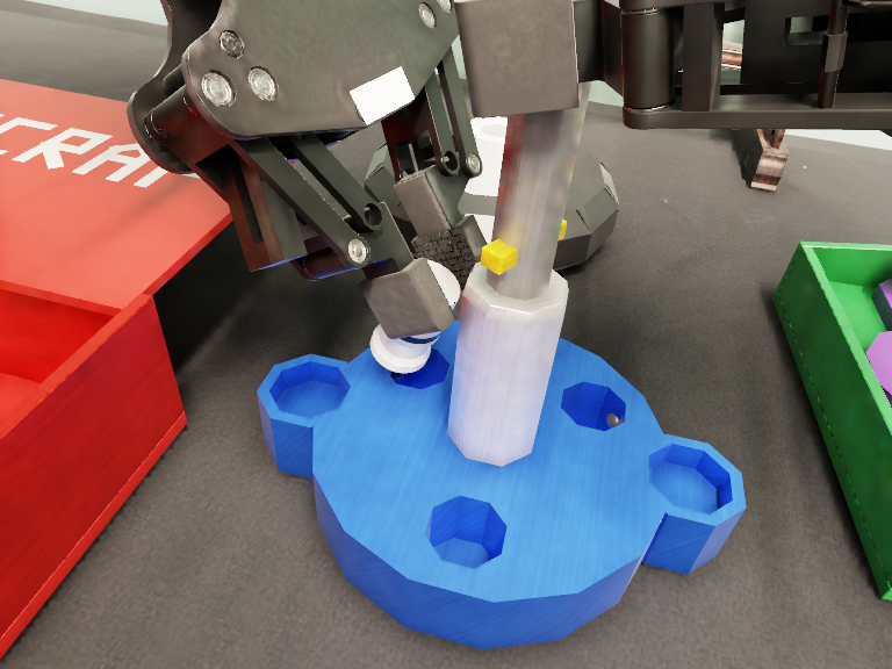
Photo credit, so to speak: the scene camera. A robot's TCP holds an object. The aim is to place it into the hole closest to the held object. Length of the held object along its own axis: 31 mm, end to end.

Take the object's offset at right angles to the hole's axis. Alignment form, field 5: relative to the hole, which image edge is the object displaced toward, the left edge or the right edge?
Left edge
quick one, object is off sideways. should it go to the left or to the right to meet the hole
to the right
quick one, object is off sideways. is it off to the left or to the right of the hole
to the left
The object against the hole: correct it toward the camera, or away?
toward the camera
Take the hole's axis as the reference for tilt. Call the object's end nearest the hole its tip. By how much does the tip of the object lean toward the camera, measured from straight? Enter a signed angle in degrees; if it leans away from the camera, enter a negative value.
-9°
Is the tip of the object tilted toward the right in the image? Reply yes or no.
no
